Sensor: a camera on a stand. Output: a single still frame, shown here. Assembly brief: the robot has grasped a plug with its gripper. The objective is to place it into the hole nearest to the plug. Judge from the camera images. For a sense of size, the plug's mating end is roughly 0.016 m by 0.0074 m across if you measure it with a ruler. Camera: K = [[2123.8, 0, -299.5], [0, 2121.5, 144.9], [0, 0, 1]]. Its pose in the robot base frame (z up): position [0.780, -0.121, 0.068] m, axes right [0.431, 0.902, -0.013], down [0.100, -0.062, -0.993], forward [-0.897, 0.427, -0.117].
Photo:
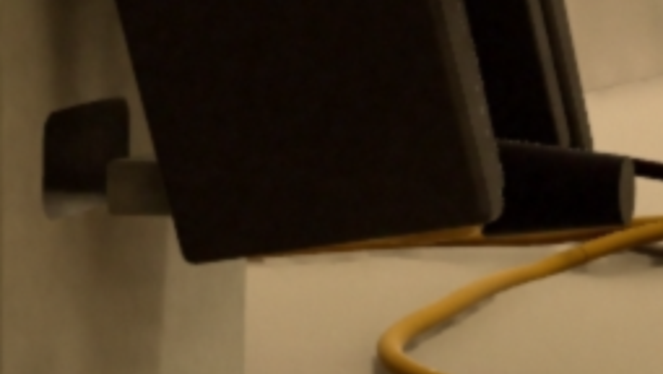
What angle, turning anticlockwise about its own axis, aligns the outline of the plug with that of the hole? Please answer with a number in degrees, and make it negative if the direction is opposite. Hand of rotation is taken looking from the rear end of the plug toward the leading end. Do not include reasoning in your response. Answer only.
1.8
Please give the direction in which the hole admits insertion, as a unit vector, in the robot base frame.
[-0.86, -0.51, 0.00]
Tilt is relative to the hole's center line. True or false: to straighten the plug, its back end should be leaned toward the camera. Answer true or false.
false
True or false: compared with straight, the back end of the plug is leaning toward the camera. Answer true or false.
true
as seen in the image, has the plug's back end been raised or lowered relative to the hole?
it's been raised.
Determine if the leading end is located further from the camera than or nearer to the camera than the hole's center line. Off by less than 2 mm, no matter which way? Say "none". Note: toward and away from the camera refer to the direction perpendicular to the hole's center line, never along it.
further
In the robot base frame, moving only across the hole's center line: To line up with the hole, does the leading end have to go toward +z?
yes
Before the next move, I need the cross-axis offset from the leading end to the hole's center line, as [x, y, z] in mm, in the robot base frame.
[2.7, -4.5, 2.6]
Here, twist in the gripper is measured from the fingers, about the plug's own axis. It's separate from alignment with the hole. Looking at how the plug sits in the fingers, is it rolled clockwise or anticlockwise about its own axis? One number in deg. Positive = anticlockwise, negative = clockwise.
-5.5
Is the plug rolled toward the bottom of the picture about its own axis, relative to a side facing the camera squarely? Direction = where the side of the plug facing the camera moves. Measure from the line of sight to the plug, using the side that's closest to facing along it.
yes
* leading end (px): (136, 182)
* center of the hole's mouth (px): (87, 156)
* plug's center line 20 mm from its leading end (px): (371, 186)
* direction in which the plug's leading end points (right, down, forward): [-0.81, -0.01, 0.59]
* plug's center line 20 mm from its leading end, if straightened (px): (373, 198)
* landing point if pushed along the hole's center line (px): (112, 180)
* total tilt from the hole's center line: 3.4°
